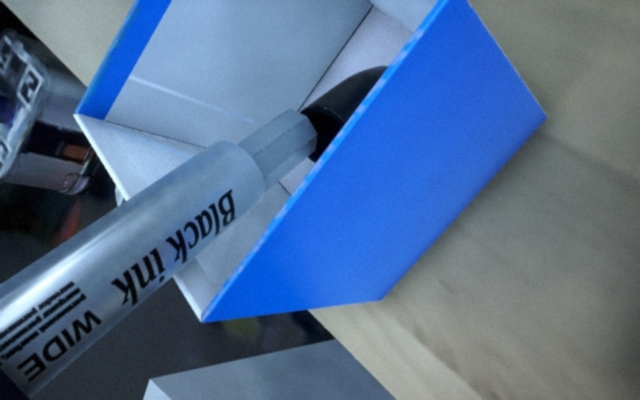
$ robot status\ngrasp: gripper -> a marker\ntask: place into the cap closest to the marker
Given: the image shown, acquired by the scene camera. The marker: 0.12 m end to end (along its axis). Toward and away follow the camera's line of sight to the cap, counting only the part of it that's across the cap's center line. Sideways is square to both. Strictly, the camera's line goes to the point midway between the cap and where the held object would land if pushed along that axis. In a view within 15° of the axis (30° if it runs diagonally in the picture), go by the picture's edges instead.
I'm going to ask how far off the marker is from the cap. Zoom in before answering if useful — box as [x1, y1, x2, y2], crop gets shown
[130, 60, 350, 280]
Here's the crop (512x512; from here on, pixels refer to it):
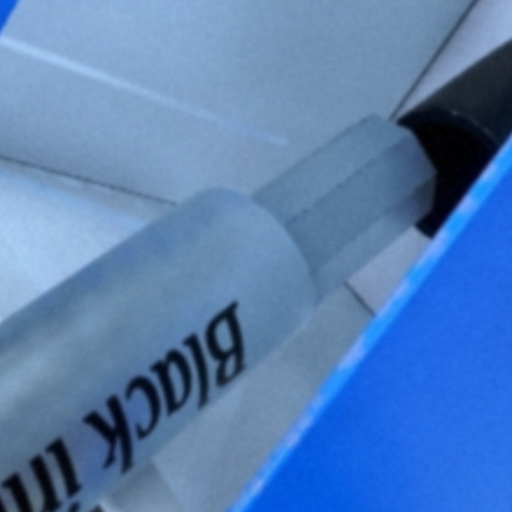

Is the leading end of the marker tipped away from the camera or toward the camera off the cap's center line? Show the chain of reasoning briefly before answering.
Leading end at (388, 169)
50 mm back along its center line: (125, 369)
If it were straight, that would be at (137, 366)
The difference has a component of 12.0 px away from the camera
At about 4.83 px/mm, that's 12.0 / 4.83 = 2.5 mm
Its tail end leans asin(2.5 / 50) = 3° that way, so its leading end points toward the camera
Final answer: toward

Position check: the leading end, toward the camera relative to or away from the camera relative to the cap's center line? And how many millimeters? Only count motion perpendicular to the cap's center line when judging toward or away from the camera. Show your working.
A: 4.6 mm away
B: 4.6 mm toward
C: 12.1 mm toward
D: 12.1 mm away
Leading end at (388, 169), cap at (449, 182)
Gap along the axis ≈ 2.8 mm
Pushed straight in, it lands at (399, 160)
Its miss has a component of 25.0 px away from the camera
Scale that way ≈ 5.38 px/mm
Offset = 25.0 / 5.38 = 4.6 mm
Final answer: A

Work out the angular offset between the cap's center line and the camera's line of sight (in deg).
41 degrees
